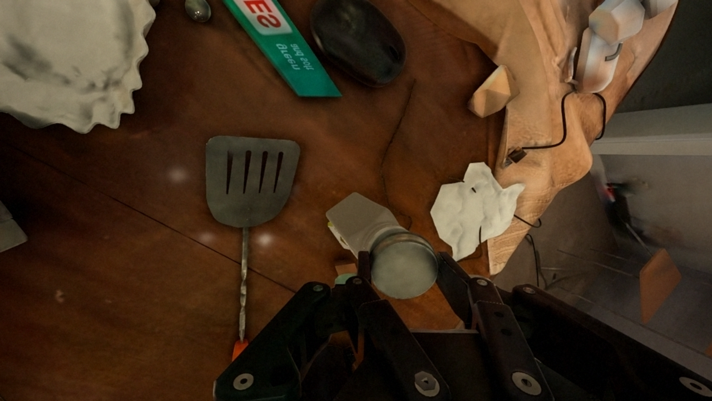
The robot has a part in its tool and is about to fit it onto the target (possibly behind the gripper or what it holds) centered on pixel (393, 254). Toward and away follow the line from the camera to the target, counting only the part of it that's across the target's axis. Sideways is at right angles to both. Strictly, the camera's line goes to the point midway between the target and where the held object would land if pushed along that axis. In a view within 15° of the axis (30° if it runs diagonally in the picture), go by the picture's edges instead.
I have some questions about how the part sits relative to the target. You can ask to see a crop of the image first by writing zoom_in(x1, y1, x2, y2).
zoom_in(350, 210, 460, 320)
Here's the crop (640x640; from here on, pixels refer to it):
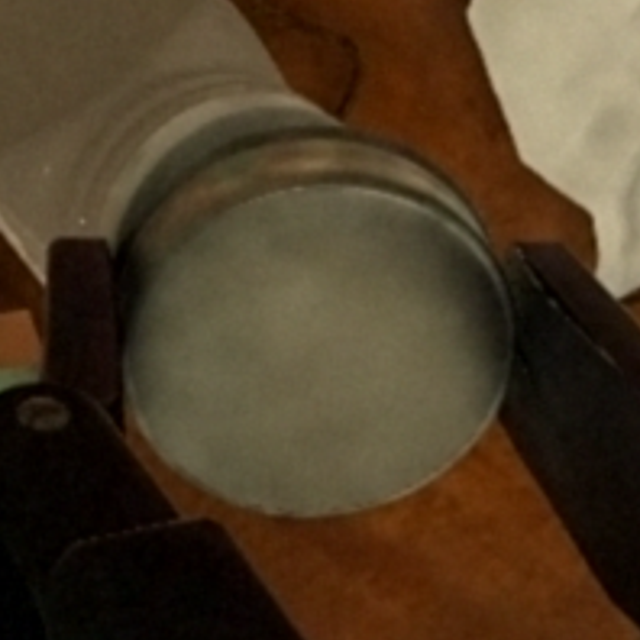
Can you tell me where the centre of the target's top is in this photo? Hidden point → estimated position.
(255, 257)
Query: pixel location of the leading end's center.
(300, 298)
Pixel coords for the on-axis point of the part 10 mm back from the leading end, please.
(316, 351)
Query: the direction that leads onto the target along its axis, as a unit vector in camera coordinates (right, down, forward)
[-0.34, -0.19, 0.92]
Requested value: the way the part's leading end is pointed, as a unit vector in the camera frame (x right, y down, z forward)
[0.01, -0.32, 0.95]
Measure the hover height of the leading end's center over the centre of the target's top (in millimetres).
11.6
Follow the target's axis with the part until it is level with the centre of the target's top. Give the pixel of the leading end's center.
(252, 258)
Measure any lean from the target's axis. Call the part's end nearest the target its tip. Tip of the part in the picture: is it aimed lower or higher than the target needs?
higher
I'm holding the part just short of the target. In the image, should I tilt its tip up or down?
Down
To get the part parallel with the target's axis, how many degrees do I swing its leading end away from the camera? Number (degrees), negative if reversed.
-10
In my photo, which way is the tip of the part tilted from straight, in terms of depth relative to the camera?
Away from the camera
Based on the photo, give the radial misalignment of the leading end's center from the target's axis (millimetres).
0.4
